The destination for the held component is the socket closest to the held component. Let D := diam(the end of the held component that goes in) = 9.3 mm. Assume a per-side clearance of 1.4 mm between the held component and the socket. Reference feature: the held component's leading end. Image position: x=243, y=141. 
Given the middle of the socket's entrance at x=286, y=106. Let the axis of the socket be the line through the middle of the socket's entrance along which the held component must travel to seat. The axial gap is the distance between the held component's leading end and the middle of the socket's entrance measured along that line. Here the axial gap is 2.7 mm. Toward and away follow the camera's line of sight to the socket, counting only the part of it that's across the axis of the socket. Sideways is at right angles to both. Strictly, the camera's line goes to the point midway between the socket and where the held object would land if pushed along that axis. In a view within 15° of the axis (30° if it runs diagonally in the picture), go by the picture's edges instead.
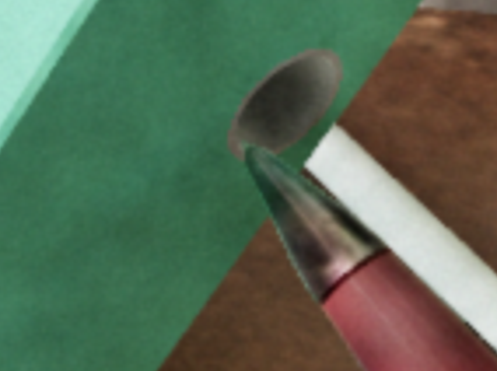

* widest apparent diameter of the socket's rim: 127 px
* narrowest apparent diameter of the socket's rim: 62 px
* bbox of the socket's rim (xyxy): [235, 55, 335, 154]
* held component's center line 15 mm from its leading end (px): x=344, y=265
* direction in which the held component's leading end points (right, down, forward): [-0.65, -0.75, 0.15]
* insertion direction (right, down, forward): [-0.70, -0.64, 0.31]
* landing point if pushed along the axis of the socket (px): x=225, y=123
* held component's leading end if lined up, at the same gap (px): x=304, y=123
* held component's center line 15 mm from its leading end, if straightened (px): x=349, y=248

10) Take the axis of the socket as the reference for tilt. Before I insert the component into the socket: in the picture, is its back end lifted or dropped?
Dropped

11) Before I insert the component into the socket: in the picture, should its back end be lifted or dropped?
Lifted

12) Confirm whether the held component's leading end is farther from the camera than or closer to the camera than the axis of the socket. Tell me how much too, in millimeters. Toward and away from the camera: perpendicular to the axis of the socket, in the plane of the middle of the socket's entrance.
5.6 mm closer

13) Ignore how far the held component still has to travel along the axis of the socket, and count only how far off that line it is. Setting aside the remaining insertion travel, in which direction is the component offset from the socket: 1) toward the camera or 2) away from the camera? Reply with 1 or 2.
1

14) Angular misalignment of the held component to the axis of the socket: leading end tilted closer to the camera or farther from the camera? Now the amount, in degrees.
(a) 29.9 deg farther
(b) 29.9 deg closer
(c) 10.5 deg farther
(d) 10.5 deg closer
d

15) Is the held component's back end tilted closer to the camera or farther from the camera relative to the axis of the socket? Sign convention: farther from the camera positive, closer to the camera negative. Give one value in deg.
10.5
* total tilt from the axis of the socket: 11.9 deg
